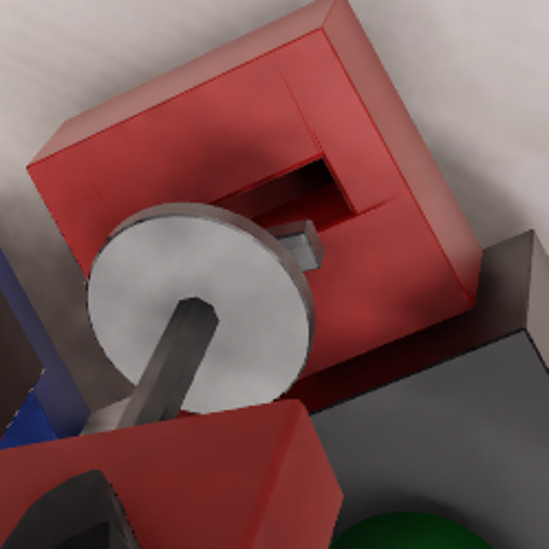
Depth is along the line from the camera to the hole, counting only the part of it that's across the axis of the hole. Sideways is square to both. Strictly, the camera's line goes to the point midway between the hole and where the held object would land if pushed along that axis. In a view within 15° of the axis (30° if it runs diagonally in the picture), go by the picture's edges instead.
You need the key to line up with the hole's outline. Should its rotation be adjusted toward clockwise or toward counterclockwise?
It should be adjusted toward counterclockwise.
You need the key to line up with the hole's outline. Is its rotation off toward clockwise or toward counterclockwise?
It's off toward clockwise.
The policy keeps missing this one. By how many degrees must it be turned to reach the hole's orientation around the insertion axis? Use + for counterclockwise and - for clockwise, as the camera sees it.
8.4°
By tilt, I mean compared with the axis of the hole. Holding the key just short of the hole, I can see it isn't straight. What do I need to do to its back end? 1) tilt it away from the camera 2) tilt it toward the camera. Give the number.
2
